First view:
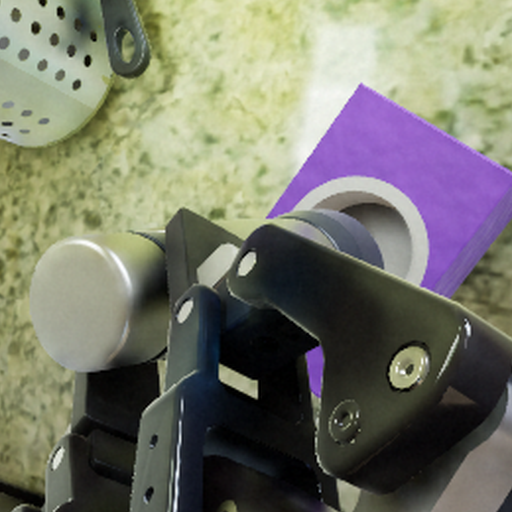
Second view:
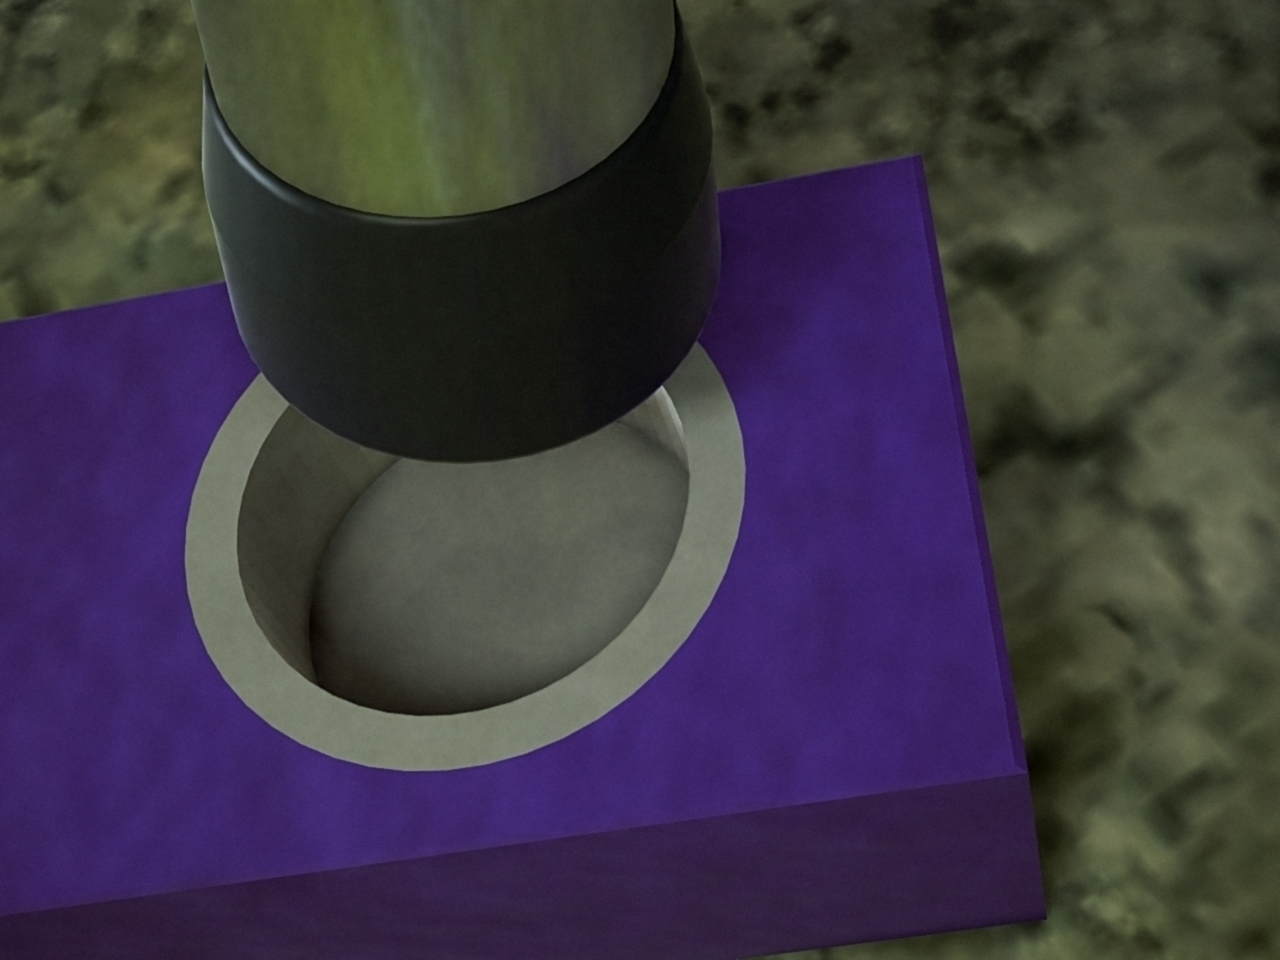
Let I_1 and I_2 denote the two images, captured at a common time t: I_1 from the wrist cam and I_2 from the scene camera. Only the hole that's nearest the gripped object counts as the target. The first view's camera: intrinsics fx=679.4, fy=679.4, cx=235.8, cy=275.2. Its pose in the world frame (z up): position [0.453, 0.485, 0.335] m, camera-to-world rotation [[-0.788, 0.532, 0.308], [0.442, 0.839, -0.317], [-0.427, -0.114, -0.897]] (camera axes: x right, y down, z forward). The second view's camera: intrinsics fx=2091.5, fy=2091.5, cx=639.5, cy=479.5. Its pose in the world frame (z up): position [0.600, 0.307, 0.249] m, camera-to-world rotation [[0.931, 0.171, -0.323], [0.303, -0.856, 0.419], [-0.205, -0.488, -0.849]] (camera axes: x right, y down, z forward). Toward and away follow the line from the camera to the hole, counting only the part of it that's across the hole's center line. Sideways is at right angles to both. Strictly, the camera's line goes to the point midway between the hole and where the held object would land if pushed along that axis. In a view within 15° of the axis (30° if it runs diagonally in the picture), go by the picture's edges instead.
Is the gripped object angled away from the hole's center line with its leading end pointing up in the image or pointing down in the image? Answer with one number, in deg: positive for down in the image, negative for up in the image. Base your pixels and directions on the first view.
-10.4
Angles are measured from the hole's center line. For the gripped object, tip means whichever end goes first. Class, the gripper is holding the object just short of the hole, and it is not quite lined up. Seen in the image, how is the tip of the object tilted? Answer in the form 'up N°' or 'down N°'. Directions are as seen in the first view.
up 10.4°
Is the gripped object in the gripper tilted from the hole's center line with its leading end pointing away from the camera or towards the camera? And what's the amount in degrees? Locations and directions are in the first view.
0.5° towards
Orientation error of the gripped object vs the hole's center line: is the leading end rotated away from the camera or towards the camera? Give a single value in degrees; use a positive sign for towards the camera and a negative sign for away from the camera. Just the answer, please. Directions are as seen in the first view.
+0.5
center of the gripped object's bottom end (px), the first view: (323, 274)
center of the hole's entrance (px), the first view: (349, 251)
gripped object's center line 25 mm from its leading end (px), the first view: (297, 277)
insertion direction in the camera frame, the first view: [0.43, 0.11, 0.90]
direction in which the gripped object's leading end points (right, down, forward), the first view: [0.50, -0.05, 0.86]
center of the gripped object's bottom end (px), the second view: (477, 266)
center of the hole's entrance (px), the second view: (459, 498)
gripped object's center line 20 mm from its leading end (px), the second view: (457, 139)
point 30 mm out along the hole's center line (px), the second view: (380, 363)
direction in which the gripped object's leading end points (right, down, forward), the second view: [0.03, 0.53, 0.85]
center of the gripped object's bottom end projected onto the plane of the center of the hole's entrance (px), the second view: (553, 427)
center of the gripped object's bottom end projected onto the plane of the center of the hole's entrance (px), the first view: (347, 283)
